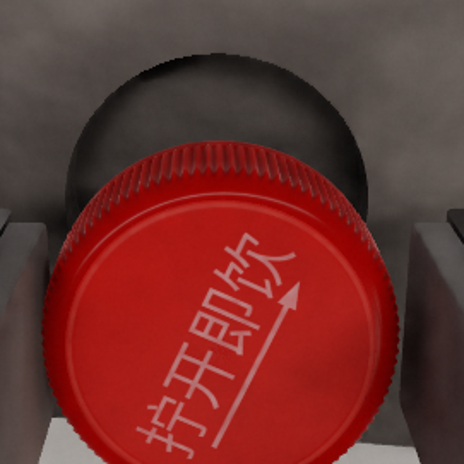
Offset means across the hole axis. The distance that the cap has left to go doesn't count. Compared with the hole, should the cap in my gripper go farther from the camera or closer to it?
It should go closer to the camera.
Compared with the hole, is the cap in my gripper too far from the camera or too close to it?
It's too far from the camera.
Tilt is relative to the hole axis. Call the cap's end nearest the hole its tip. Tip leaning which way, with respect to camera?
Away from the camera.
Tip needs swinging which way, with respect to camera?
Toward the camera.
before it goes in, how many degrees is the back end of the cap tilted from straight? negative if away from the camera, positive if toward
+4°
